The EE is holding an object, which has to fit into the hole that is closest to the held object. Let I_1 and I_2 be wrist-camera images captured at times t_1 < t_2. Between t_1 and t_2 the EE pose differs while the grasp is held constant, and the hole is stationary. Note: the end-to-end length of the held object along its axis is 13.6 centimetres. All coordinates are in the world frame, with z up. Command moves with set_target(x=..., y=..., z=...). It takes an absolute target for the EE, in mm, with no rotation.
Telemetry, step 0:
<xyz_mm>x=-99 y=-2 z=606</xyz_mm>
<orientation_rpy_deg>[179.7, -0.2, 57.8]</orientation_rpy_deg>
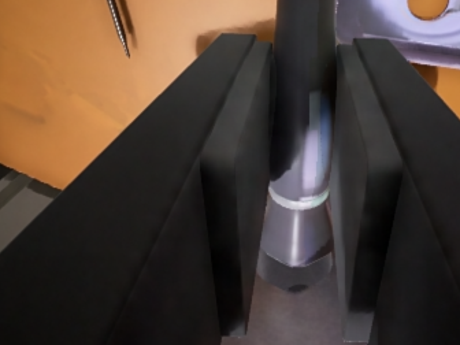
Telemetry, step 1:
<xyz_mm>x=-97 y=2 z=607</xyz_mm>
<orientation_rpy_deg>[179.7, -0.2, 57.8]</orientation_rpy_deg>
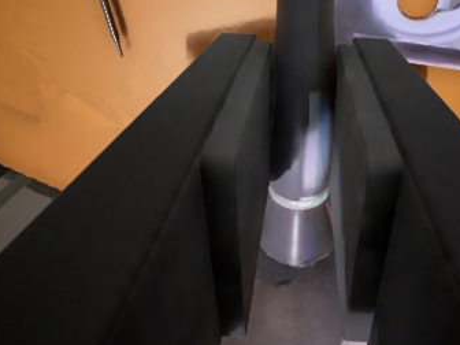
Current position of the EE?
x=-97 y=2 z=607
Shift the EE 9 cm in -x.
set_target(x=-187, y=2, z=607)
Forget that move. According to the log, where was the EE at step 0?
x=-99 y=-2 z=606
